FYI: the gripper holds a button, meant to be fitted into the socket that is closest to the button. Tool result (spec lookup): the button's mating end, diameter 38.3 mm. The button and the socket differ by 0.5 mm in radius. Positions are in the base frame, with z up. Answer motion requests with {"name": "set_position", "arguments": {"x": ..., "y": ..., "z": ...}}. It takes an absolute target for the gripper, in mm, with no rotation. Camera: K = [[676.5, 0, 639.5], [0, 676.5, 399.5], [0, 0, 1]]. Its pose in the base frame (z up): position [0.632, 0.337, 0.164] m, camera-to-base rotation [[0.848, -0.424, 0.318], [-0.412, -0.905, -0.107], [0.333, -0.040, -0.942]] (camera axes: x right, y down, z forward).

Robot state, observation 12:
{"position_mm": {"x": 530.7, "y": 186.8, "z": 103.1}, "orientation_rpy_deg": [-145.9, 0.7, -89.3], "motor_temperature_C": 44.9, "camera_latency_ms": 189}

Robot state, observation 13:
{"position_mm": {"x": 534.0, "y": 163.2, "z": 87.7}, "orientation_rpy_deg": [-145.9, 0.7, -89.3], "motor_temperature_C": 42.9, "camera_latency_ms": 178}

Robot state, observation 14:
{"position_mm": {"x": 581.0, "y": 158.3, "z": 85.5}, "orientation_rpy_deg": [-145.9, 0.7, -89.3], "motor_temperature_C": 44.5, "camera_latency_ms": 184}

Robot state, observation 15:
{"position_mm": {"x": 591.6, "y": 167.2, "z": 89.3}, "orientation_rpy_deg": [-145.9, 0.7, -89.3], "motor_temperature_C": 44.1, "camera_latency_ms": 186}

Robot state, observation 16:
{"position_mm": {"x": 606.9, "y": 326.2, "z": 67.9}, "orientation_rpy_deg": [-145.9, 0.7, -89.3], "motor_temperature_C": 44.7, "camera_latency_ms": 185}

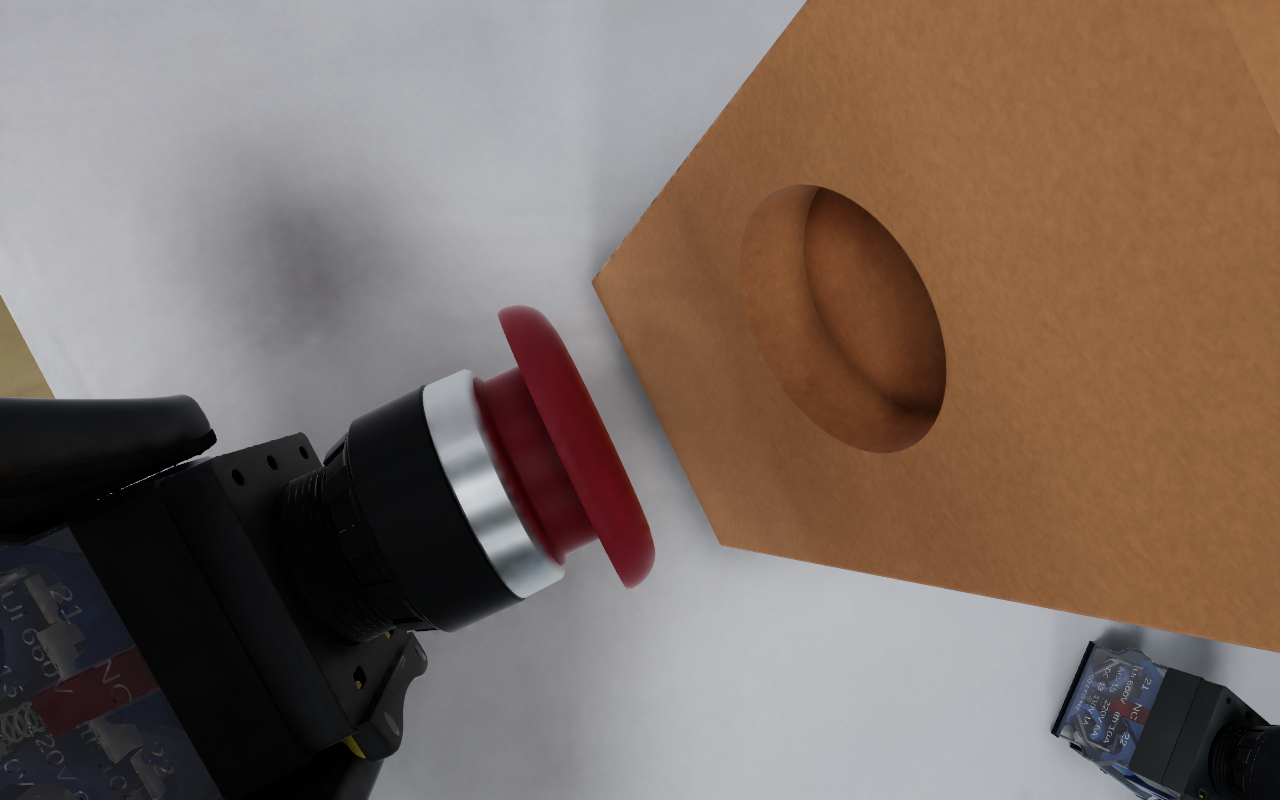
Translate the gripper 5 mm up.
{"name": "set_position", "arguments": {"x": 606.9, "y": 326.2, "z": 72.9}}
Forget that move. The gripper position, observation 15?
{"x": 591.6, "y": 167.2, "z": 89.3}
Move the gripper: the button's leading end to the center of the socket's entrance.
{"name": "set_position", "arguments": {"x": 641.1, "y": 325.6, "z": 71.5}}
